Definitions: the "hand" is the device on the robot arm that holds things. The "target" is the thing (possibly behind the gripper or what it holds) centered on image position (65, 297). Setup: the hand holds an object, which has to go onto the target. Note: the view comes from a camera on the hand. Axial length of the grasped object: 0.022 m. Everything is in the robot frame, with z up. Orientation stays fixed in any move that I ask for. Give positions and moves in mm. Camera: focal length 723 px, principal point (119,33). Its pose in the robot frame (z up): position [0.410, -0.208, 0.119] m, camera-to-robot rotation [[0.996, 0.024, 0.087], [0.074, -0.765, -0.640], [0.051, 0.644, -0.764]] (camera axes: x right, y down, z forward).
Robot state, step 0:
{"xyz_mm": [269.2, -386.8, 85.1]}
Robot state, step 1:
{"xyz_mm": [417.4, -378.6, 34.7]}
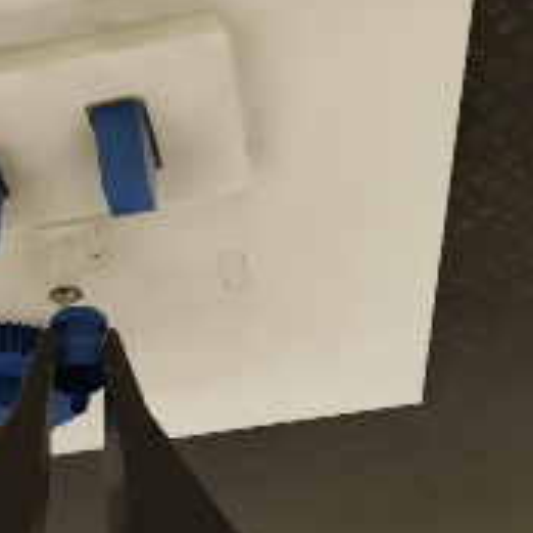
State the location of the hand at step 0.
[269.2, -386.8, 85.1]

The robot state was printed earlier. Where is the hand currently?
[417.4, -378.6, 34.7]
